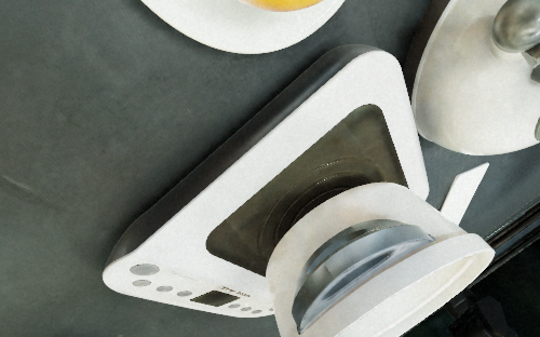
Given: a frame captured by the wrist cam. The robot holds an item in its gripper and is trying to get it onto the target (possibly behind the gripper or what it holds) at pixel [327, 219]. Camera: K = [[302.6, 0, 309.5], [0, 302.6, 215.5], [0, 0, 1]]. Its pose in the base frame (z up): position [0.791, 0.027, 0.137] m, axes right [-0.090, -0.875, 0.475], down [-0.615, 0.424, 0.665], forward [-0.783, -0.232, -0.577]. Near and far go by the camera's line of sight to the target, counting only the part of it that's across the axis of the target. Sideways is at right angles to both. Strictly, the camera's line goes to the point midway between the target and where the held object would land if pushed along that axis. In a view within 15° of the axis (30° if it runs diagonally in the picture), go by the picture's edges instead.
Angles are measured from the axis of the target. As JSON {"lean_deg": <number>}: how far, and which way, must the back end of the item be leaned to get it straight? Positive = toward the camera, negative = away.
{"lean_deg": 3}
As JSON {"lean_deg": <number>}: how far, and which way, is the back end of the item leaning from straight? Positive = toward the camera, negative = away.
{"lean_deg": -3}
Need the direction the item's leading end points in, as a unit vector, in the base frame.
[0.07, -0.02, -1.00]
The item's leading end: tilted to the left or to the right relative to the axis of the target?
Right
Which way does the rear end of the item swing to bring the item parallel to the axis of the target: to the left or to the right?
Right
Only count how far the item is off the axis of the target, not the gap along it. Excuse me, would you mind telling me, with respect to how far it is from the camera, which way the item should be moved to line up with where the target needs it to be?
Nearer the camera
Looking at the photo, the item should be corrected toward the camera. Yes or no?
Yes
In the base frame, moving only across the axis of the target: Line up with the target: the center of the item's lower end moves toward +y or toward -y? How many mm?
0 mm
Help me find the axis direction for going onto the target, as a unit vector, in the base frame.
[0.00, 0.00, -1.00]
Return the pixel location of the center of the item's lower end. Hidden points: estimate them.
(338, 239)
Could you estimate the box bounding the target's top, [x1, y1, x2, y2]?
[132, 27, 433, 308]
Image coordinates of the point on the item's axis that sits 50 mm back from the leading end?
(386, 310)
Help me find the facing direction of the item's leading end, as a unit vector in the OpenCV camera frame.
[-0.46, -0.71, 0.53]
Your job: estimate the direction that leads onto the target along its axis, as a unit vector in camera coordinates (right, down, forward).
[-0.48, -0.66, 0.58]
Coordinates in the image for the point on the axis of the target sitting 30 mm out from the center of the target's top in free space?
(354, 255)
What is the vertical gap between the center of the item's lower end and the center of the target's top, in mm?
13 mm
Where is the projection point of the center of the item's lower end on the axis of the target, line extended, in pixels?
(338, 233)
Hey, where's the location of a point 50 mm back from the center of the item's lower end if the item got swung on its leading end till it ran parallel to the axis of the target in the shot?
(388, 307)
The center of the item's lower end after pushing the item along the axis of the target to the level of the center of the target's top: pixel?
(328, 225)
